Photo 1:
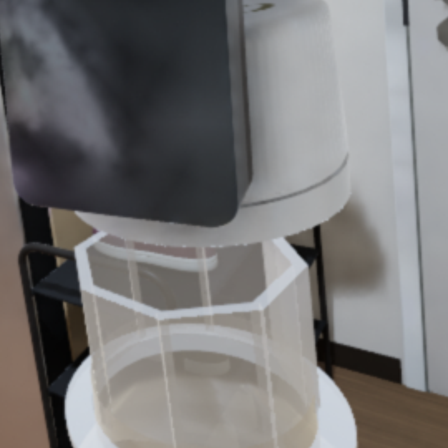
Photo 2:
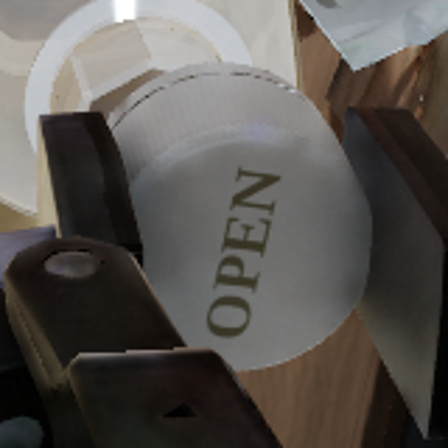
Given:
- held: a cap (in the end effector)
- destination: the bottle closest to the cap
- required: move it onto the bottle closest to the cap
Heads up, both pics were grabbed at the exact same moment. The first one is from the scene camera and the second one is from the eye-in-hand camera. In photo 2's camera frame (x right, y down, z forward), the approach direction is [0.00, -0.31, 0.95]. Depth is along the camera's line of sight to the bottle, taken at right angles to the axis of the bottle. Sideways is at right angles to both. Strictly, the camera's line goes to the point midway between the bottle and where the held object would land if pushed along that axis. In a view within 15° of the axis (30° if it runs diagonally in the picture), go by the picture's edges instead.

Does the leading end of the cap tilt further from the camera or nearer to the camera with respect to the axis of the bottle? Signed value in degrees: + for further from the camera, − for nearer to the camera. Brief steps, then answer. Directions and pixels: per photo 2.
If it were straight, the cap would be seen about 24° from end-on
It's seen about 23° from end-on
Its tail end leans 24 - 23 = 1° nearer to the camera, so its leading end points further from the camera
Final answer: 1

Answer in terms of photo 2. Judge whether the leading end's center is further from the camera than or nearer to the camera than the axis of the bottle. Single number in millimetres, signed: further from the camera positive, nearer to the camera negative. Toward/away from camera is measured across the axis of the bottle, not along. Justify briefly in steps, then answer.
Photo 2: leading end at (211, 182), bottle at (161, 153)
Photo 1: leading end at (199, 186), bottle at (180, 255)
Let g be the gap along the axis, d the offset away from photo 2's camera, and s the offset to the right in photo 2
s ≈ 4.1 mm
In photo 2 it looks 5.6 mm out along the axis: 0.38 g + 0.93 d - 0.03 s = 5.6
In photo 1 it looks 7.8 mm out along the axis: 0.88 g + 0.04 d + 0.47 s = 7.8
Solving: g = 6.5 mm, d = 3.5 mm
Final answer: 3.5

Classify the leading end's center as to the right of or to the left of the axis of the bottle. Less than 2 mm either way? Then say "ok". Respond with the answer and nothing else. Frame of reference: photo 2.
Right

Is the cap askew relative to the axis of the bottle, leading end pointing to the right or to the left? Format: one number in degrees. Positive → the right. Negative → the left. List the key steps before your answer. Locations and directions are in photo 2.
Leading end at (211, 182)
20 mm back along its center line: (241, 248)
If it were straight, that would be at (243, 249)
The difference has a component of 1.2 px to the left
At about 9.17 px/mm, that's 1.2 / 9.17 = 0.1 mm
Its tail end leans asin(0.1 / 20) = 0° that way
Final answer: 0
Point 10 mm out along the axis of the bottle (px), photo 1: (170, 174)
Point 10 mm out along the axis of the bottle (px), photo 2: (173, 182)
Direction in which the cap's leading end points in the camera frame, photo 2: [0.01, -0.30, 0.95]
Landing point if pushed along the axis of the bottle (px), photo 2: (202, 163)
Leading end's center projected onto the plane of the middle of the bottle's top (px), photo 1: (205, 236)

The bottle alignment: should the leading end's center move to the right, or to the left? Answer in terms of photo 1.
Left

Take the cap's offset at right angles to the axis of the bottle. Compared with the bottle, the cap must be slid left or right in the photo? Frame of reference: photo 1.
Left

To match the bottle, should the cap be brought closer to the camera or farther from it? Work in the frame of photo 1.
Closer

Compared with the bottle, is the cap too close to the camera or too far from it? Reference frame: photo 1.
Too far

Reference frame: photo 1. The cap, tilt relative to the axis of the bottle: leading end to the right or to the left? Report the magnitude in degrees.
1 deg right
